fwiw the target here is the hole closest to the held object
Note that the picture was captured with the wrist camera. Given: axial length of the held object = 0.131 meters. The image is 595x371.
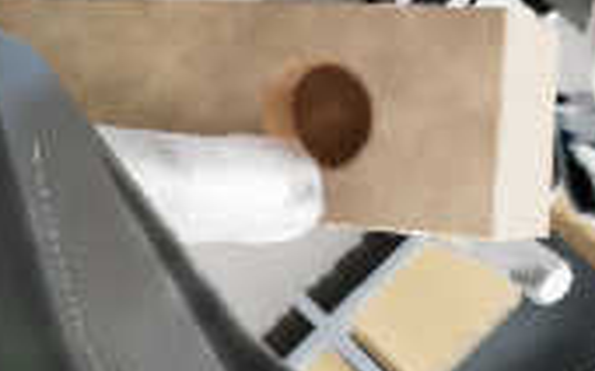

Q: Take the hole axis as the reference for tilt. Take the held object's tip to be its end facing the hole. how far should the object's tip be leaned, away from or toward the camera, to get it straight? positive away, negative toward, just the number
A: -5.0°
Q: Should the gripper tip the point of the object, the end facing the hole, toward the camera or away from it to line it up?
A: Toward the camera
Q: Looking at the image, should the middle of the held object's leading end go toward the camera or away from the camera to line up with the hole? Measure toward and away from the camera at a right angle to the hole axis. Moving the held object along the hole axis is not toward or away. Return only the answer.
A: toward
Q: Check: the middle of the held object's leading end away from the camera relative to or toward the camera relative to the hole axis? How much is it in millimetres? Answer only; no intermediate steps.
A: away, 4 mm
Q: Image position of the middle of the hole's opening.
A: [314, 111]
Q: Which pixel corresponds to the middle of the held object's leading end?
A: [274, 187]
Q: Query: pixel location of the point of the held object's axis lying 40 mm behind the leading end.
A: [178, 183]
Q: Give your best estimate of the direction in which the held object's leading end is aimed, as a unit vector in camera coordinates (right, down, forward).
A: [0.36, 0.10, 0.93]
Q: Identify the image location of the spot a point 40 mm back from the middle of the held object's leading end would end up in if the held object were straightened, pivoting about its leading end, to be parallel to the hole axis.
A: [148, 184]
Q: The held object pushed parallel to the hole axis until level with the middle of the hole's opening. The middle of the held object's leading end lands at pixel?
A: [281, 187]
